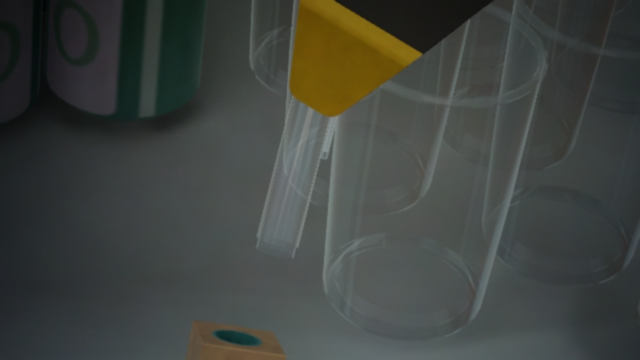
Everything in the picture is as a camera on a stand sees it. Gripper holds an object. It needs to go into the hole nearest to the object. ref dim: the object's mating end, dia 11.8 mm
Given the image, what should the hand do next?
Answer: Swing the object's rear end 3 degrees left and 3 degrees toward the camera, pivoting on its leading end. Shift the object 5.6 mm left and 2.5 mm away from the camera. Then guide it straight in.

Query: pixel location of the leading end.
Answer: [274, 252]

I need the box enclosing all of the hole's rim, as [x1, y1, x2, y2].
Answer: [215, 330, 259, 345]

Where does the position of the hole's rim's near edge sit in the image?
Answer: [235, 343]

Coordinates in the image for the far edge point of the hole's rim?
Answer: [238, 332]

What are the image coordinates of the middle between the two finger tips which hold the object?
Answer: [306, 103]

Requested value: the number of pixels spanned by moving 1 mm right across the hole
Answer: 3.6

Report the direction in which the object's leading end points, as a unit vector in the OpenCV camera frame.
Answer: [-0.24, 0.96, 0.12]

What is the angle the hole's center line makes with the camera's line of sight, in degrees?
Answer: 75 degrees

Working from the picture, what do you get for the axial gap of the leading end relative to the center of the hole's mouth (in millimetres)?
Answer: 26.6 mm

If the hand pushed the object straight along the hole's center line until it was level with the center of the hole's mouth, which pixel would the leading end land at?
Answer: [256, 343]

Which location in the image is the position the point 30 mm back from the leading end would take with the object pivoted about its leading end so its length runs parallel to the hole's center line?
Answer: [296, 148]

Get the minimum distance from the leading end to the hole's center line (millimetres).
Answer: 6.1 mm
